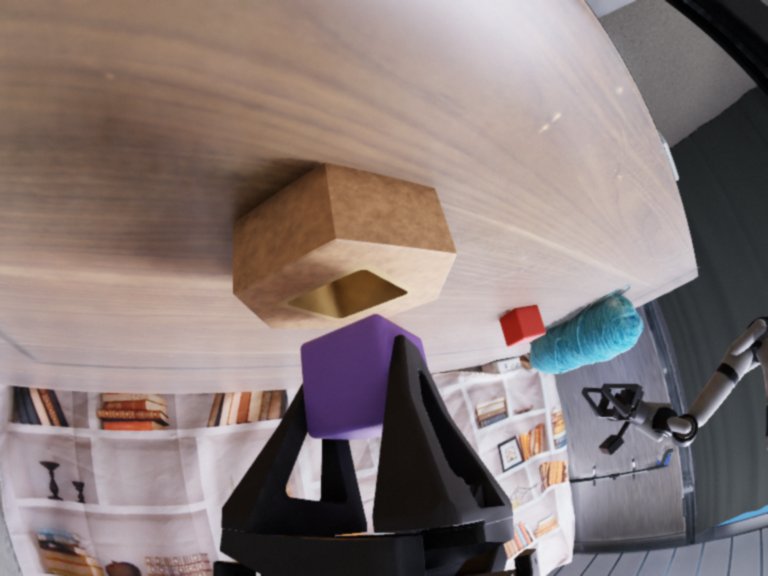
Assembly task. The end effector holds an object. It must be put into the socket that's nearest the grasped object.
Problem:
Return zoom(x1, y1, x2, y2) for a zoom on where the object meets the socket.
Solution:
zoom(250, 280, 500, 530)
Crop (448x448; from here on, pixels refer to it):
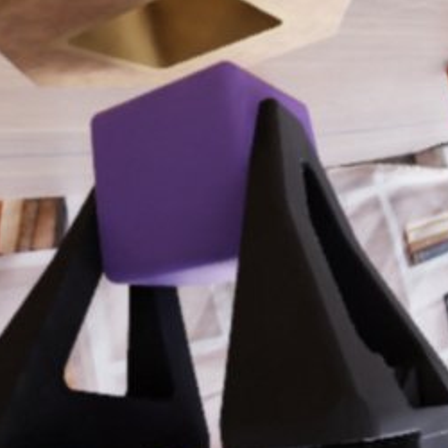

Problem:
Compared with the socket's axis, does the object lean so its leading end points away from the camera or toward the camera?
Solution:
away

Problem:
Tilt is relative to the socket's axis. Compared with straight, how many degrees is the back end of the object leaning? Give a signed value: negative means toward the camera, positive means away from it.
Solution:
-9°

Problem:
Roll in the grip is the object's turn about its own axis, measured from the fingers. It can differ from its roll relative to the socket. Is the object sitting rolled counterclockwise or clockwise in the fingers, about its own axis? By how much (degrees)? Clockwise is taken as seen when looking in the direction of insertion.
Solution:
0°

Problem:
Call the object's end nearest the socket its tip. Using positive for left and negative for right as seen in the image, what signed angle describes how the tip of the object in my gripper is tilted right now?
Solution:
-2°

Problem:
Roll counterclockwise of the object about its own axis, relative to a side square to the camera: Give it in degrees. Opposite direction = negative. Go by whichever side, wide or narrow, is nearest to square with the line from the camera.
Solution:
31

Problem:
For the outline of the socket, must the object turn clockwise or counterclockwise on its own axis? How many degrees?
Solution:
0°

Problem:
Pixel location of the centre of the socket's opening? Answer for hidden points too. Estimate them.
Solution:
(178, 32)

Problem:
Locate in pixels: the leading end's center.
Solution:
(201, 108)

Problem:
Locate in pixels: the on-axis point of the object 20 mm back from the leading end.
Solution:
(213, 184)

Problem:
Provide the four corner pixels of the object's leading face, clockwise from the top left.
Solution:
(86, 113), (227, 53), (307, 101), (183, 146)

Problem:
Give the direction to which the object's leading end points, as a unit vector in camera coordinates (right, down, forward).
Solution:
[-0.17, -0.85, 0.50]

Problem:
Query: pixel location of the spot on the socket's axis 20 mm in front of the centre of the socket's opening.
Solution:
(191, 105)

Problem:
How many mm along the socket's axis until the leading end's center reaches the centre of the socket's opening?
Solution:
21.1 mm

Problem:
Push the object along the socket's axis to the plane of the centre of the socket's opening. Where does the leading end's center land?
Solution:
(187, 30)
